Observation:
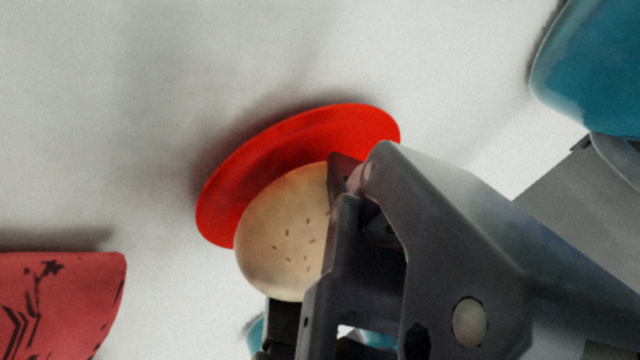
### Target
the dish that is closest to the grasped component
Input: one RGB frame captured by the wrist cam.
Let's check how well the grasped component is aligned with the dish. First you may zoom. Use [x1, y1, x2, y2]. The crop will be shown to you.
[180, 20, 500, 340]
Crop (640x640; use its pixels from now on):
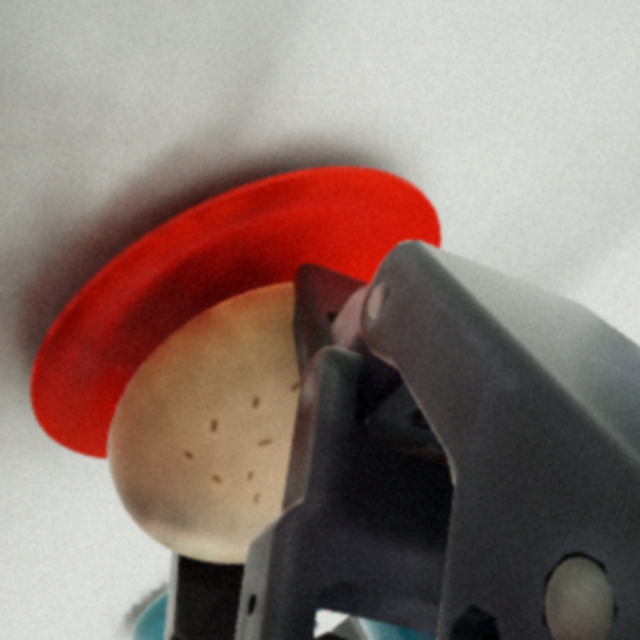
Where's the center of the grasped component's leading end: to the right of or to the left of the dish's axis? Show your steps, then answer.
Leading end at (263, 408), dish at (247, 342)
Gap along the axis ≈ 16.4 mm
Pushed straight in, it lands at (231, 349)
Its miss has a component of 17.4 px to the left
Scale that way ≈ 4.38 px/mm
Offset = 17.4 / 4.38 = 4.0 mm
So: Left
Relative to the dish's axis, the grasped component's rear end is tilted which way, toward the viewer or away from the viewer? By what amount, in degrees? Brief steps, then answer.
If it were straight, the grasped component would be seen about 67° from end-on
It's seen about 48° from end-on
Its rear end leans 67 - 48 = 19° toward the viewer, so its leading end points away from the viewer
So: Toward, 19 deg
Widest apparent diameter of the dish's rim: 384 px
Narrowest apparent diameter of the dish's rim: 188 px
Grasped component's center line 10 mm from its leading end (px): (280, 440)
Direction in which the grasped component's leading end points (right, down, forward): [-0.37, -0.57, 0.73]
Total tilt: 18 deg
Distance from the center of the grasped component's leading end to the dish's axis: 4.0 mm
